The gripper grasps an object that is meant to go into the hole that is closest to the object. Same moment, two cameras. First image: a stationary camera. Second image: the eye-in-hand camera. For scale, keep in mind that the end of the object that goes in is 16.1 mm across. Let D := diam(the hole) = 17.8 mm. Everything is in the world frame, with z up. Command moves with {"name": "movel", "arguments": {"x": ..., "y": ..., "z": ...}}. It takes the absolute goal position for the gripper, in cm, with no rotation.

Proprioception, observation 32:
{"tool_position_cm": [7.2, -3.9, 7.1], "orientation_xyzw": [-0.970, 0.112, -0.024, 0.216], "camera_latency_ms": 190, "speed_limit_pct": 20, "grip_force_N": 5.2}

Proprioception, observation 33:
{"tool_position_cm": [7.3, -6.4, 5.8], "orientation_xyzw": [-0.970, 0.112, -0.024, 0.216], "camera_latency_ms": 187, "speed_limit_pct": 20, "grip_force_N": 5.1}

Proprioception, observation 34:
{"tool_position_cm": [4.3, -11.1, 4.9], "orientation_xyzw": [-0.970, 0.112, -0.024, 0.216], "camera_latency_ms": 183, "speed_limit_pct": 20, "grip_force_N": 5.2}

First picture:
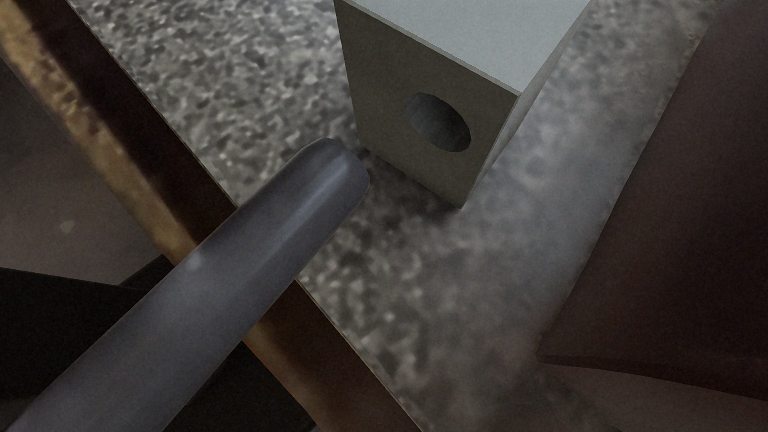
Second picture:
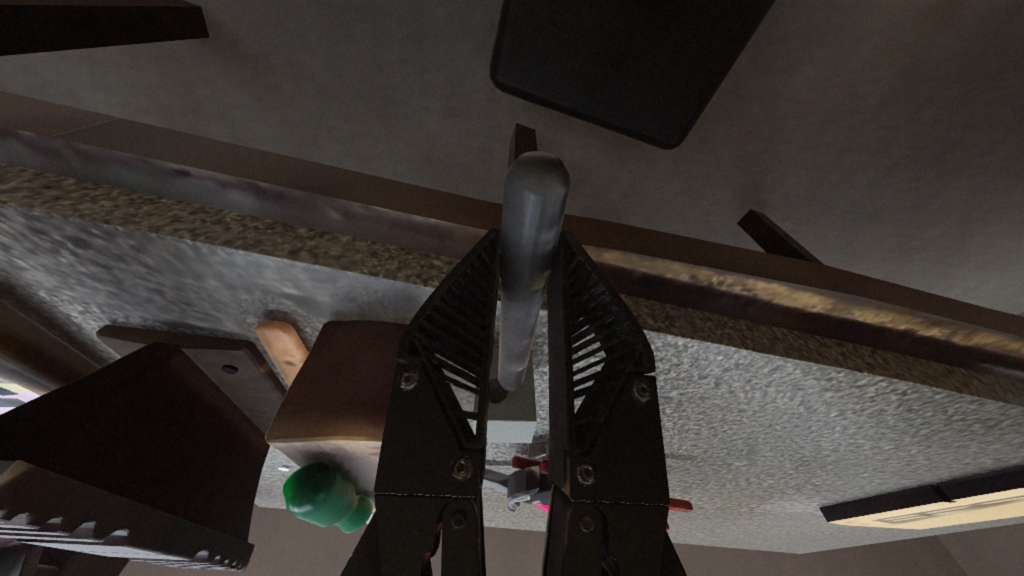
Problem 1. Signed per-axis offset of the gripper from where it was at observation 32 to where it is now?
[-2.9, -7.2, -2.2]
